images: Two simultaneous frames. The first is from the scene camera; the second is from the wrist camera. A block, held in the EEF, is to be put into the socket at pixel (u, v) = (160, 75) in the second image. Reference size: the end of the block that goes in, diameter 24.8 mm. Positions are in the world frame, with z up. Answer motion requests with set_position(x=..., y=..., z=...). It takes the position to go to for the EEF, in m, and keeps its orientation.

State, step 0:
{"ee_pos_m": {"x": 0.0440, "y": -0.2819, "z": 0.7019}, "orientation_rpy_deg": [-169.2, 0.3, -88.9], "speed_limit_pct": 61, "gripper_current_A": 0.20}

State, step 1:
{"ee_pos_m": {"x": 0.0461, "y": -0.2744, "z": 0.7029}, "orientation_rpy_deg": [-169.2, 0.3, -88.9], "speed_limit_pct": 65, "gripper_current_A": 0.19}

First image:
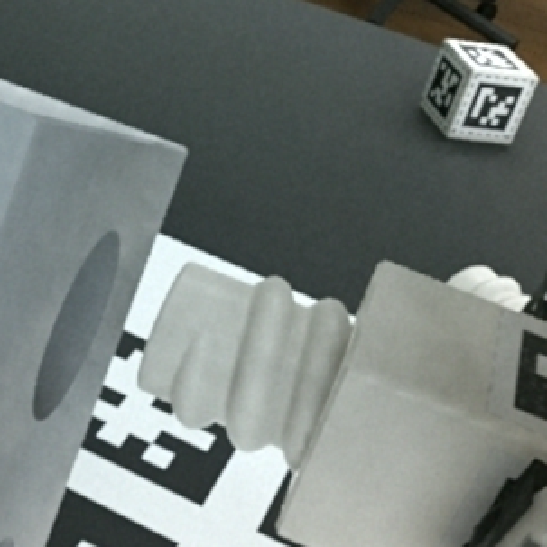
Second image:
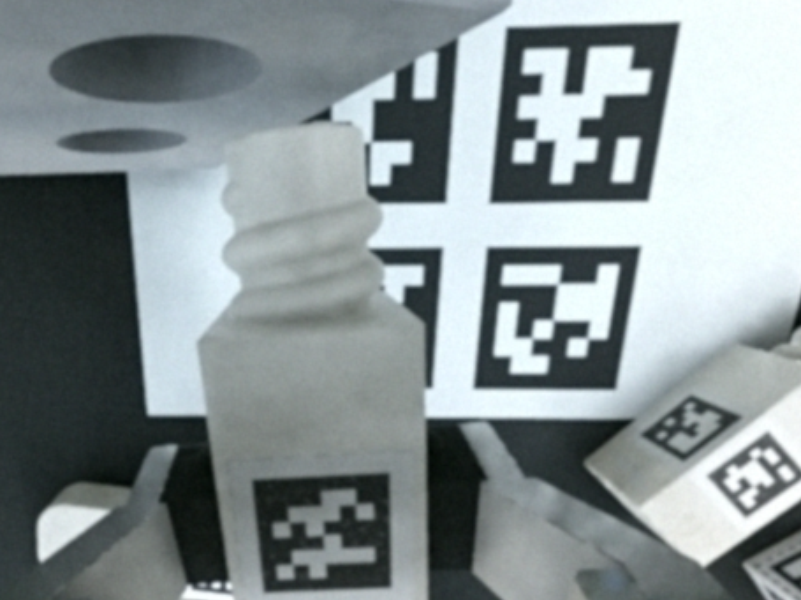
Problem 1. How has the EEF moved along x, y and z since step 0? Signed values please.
{"x": 0.0021, "y": 0.0075, "z": 0.0010}

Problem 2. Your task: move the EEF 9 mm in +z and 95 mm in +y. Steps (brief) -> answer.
Now at {"x": 0.0461, "y": -0.2744, "z": 0.7029}
Move by {"x": 0.0000, "y": 0.0950, "z": 0.0090}
x: 0.0461 + 0.0000 = 0.0461
y: -0.2744 + 0.0950 = -0.1794
z: 0.7029 + 0.0090 = 0.7119
Final answer: set_position(x=0.0461, y=-0.1794, z=0.7119)
